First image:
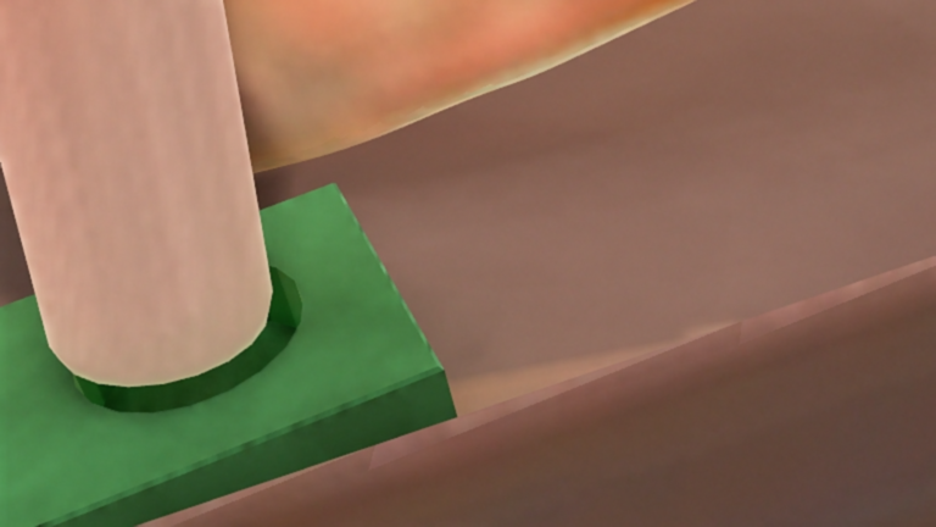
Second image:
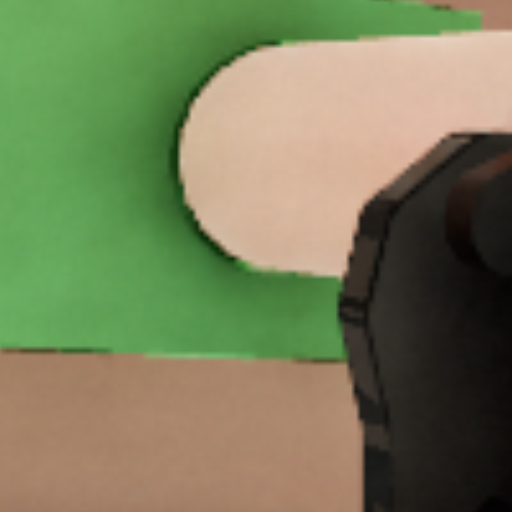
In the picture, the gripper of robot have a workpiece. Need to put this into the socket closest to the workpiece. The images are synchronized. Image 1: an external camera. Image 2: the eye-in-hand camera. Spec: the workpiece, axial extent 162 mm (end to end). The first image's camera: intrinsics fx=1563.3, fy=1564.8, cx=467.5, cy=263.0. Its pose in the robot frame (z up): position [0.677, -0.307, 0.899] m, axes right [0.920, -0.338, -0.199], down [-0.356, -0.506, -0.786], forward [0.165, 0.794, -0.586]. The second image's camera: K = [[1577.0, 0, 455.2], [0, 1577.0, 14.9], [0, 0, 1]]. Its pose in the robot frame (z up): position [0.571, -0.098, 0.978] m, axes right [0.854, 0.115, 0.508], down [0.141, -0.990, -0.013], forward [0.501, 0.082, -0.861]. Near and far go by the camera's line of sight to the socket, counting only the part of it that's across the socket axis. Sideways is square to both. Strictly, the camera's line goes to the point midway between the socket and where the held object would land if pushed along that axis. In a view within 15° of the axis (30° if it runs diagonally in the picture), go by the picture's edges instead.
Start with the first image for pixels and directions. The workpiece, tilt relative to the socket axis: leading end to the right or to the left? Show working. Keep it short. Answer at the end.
Leading end at (163, 327)
30 mm back along its center line: (126, 155)
If it were straight, that would be at (98, 169)
The difference has a component of 31.1 px to the right
At about 7.01 px/mm, that's 31.1 / 7.01 = 4.4 mm
Its tail end leans asin(4.4 / 30) = 8° that way, so its leading end points to the left
=> Left

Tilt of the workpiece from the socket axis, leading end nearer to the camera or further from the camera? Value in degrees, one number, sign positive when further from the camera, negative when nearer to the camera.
-3

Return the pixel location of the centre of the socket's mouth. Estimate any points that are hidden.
(187, 332)

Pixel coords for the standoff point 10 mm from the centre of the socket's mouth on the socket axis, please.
(167, 282)

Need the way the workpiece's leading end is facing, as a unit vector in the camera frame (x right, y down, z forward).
[0.08, 0.86, 0.51]

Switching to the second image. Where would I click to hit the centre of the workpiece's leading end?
(275, 155)

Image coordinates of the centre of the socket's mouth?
(286, 156)

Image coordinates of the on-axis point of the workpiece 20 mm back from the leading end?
(352, 158)

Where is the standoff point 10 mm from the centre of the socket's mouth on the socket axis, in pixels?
(314, 160)

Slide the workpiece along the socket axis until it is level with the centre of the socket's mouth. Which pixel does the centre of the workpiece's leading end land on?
(268, 154)

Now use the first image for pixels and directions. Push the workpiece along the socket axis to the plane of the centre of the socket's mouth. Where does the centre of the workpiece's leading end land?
(168, 339)

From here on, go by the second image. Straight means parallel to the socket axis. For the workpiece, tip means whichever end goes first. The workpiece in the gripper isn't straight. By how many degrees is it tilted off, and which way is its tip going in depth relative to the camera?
8°, tip toward the camera
